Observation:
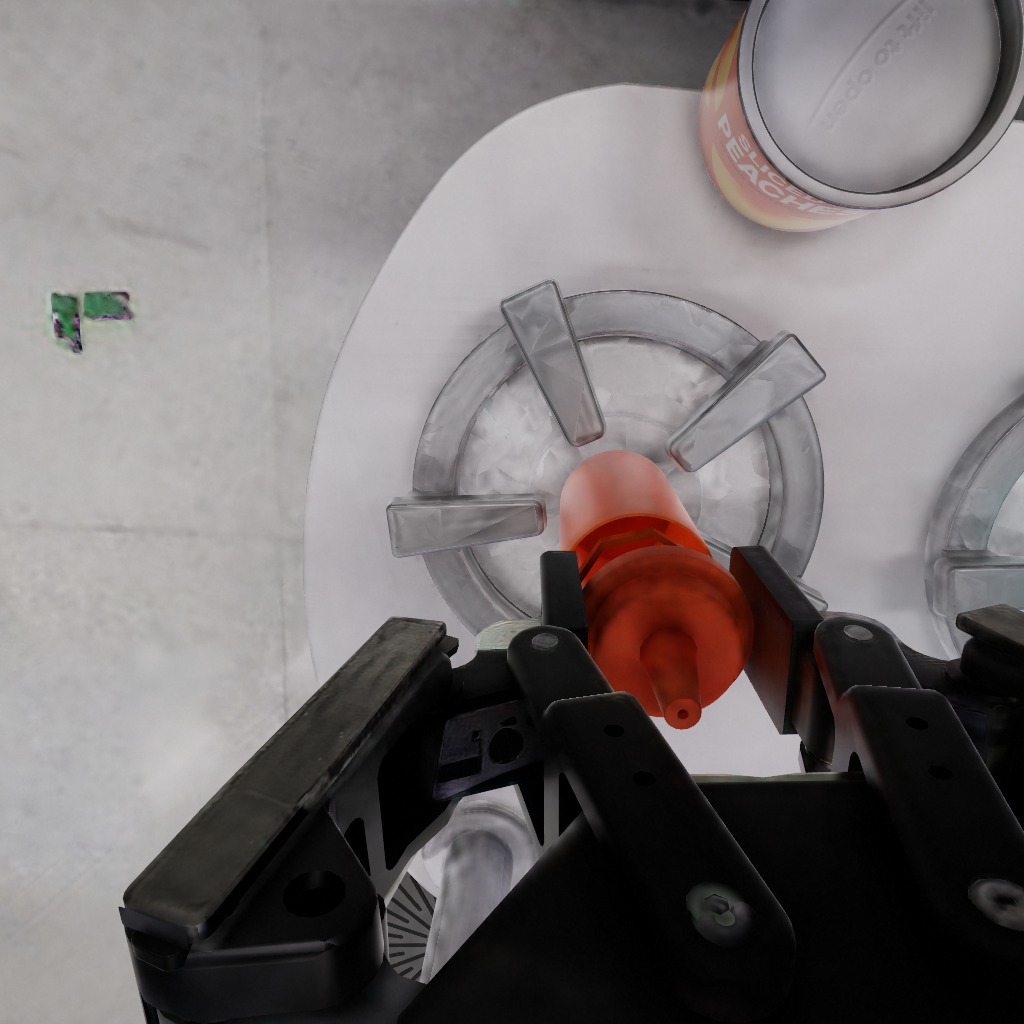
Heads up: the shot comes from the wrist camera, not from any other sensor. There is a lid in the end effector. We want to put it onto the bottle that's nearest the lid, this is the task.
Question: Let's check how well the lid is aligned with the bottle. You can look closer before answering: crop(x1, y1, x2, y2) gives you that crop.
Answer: crop(530, 450, 810, 730)
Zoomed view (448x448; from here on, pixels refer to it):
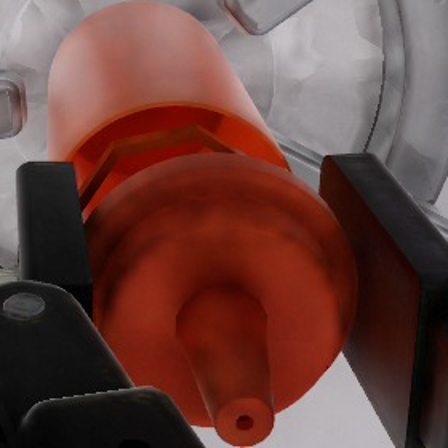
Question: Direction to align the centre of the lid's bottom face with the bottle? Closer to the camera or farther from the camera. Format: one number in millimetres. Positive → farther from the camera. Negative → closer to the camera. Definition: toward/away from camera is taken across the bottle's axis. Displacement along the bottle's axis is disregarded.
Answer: -2.5
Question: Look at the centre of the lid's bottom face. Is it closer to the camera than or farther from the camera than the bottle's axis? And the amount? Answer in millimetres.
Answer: Farther, 2.5 mm
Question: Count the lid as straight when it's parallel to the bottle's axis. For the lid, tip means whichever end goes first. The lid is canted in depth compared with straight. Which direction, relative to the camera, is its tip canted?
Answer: Toward the camera
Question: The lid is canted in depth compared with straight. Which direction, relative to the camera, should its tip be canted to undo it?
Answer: Away from the camera
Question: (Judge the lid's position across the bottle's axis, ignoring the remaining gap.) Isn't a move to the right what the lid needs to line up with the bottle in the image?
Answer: No
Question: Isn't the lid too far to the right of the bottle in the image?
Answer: Yes
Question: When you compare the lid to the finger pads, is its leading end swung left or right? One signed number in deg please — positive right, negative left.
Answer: 1
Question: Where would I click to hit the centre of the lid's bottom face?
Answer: (206, 280)
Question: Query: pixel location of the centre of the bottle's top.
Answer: (176, 236)
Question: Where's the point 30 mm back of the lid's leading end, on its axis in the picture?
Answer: (254, 412)
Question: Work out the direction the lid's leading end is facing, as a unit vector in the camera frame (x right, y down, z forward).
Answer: [0.01, -0.32, 0.95]
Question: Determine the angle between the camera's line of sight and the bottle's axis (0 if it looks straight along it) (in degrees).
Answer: 21°
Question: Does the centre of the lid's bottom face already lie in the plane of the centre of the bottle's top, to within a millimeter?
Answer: No
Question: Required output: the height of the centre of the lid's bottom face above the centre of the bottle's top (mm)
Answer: 11.5 mm
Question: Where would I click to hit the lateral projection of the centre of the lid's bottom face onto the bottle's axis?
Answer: (186, 267)
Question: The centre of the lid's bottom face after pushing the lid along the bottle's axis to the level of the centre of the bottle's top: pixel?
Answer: (195, 248)
